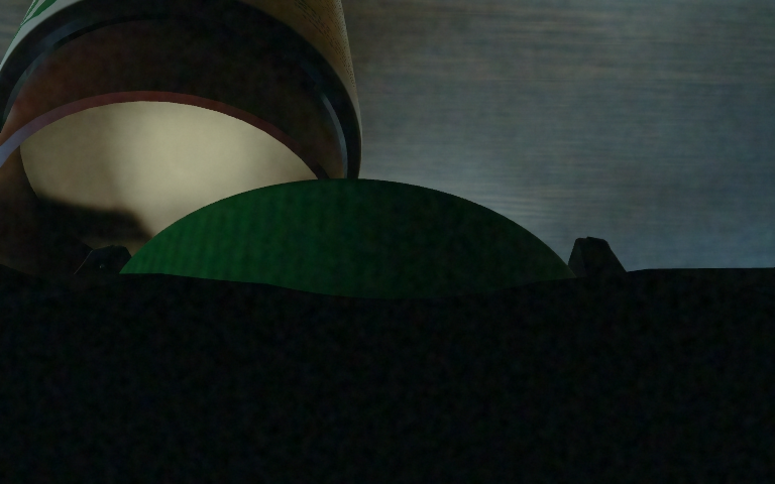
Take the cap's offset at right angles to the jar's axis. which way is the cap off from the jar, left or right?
right

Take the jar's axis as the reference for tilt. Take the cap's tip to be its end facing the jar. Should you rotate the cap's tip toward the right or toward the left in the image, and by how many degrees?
Toward the left, 5.5°

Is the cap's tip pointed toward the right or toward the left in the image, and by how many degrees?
Toward the right, 5.5°

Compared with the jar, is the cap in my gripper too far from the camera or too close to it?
It's too close to the camera.

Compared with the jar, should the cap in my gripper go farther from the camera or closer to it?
It should go farther from the camera.
